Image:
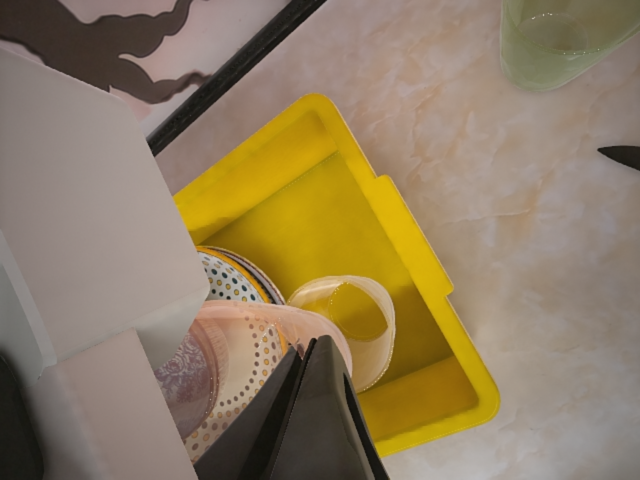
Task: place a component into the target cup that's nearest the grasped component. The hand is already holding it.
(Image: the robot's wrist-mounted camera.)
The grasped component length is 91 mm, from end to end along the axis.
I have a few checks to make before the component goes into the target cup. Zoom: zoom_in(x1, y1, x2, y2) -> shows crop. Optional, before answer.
zoom_in(60, 130, 410, 480)
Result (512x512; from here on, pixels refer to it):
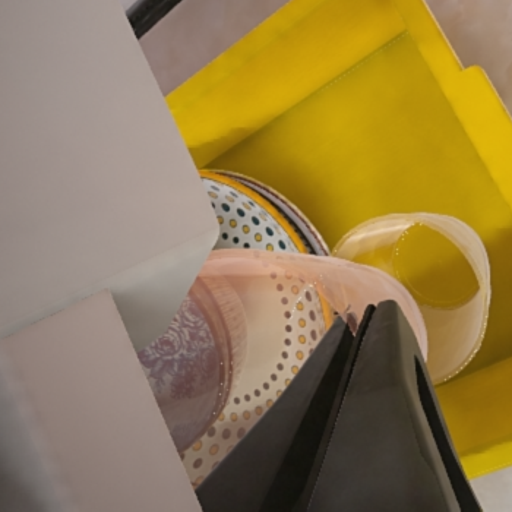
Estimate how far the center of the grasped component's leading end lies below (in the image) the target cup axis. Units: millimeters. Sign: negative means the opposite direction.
+5.2
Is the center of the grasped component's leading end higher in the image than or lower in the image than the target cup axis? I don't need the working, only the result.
lower
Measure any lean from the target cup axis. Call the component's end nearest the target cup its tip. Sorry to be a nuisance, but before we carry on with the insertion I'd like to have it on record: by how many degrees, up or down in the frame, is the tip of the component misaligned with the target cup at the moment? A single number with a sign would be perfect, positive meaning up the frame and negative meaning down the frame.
-8°
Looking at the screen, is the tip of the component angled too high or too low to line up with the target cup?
Too low
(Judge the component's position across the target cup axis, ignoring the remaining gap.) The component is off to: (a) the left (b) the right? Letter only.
a
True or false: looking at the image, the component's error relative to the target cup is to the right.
False
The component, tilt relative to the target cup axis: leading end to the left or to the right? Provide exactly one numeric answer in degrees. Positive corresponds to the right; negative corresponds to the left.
-1
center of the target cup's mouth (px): (399, 301)
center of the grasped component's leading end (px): (355, 339)
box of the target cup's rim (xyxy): [324, 219, 482, 384]
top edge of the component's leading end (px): (358, 263)
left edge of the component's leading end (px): (288, 330)
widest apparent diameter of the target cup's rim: 170 px
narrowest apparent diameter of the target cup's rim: 152 px
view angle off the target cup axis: 24 degrees
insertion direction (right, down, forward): [0.33, -0.03, 0.94]
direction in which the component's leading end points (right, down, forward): [0.31, 0.11, 0.95]
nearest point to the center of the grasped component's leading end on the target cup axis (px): (371, 328)
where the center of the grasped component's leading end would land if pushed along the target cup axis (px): (385, 311)
